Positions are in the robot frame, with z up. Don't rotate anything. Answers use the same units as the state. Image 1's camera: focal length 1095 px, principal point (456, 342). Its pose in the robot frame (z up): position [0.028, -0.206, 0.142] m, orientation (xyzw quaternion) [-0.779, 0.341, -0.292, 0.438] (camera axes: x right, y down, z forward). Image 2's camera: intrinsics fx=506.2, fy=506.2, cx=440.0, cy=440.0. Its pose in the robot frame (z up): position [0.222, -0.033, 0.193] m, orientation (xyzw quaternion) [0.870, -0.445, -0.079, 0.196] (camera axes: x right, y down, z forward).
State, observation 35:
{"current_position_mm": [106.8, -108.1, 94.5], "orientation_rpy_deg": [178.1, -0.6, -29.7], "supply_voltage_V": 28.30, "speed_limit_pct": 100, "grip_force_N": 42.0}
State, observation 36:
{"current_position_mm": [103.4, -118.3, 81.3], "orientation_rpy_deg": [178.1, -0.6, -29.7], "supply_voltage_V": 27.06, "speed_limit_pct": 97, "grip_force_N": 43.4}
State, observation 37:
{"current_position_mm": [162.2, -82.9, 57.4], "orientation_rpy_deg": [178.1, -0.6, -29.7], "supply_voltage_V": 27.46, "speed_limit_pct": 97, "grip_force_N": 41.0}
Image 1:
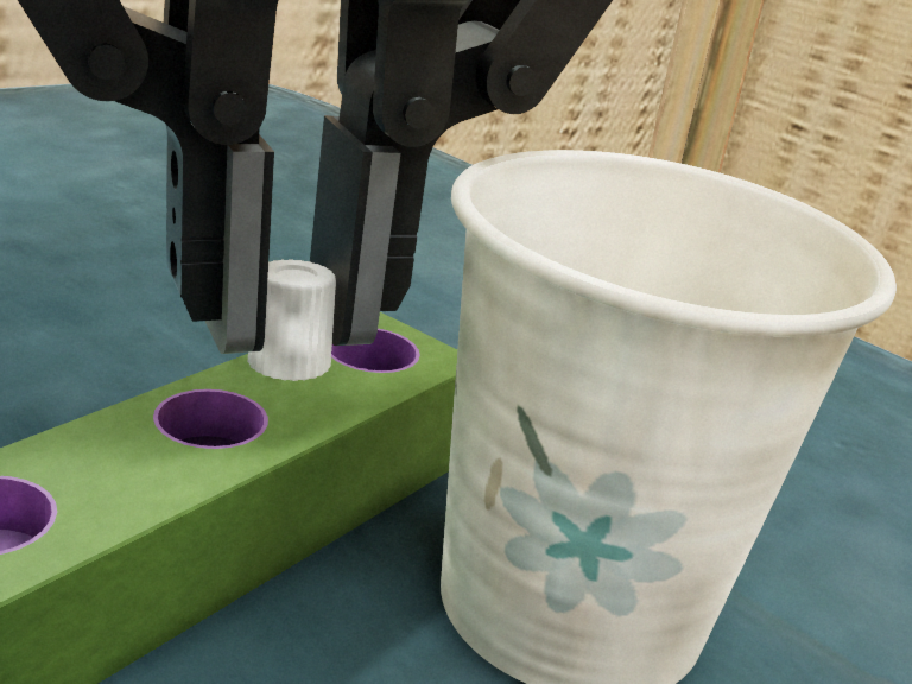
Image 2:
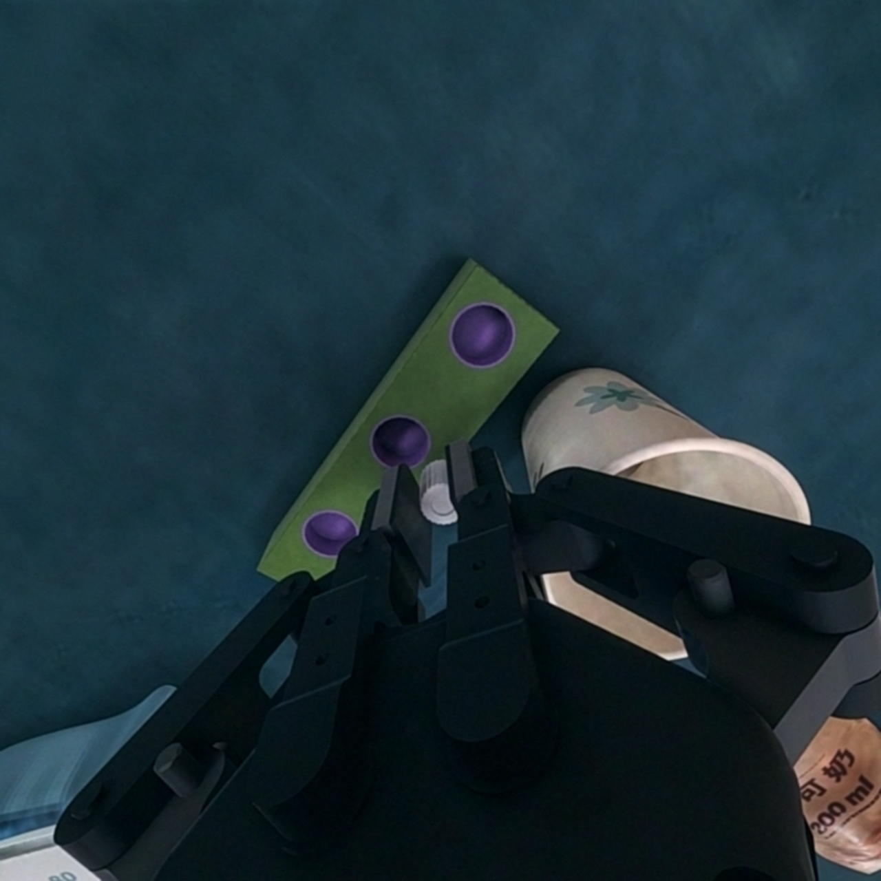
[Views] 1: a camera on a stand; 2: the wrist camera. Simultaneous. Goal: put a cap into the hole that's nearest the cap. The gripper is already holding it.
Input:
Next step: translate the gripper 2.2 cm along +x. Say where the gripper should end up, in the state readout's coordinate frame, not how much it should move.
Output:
[184.2, -82.9, 57.4]
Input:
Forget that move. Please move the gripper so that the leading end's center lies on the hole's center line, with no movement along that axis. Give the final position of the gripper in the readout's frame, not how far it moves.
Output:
[158.2, -67.9, 57.4]
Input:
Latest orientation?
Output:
[178.1, -0.6, -29.7]
